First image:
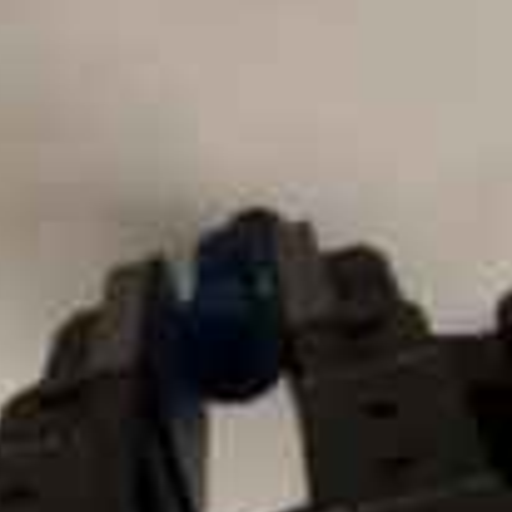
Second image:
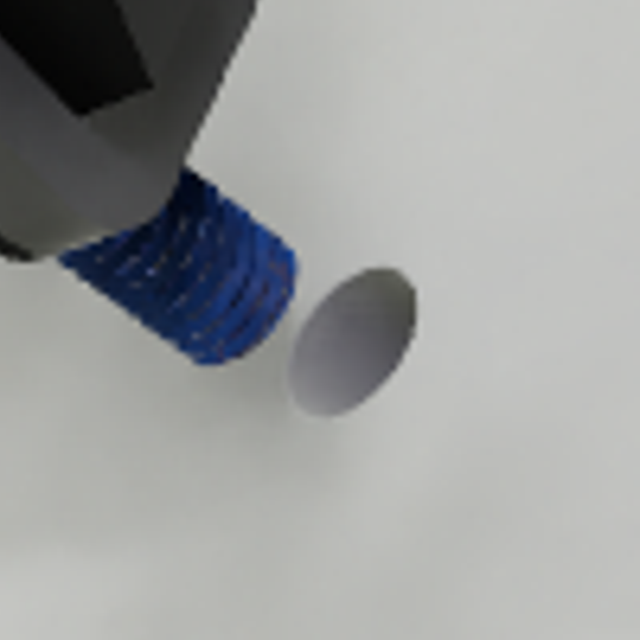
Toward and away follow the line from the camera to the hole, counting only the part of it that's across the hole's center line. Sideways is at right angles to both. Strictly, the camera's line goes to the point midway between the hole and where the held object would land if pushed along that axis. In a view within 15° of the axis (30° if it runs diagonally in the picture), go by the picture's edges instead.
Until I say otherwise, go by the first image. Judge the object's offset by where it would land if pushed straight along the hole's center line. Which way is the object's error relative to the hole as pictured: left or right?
Left
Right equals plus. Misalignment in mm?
-4.2 mm
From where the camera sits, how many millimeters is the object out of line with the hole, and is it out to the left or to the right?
4.2 mm, to the left
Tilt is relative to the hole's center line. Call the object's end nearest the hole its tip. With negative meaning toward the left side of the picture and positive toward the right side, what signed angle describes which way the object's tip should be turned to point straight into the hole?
-1.9°
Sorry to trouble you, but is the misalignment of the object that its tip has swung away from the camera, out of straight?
Yes
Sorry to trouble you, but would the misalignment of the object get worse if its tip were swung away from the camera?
Yes
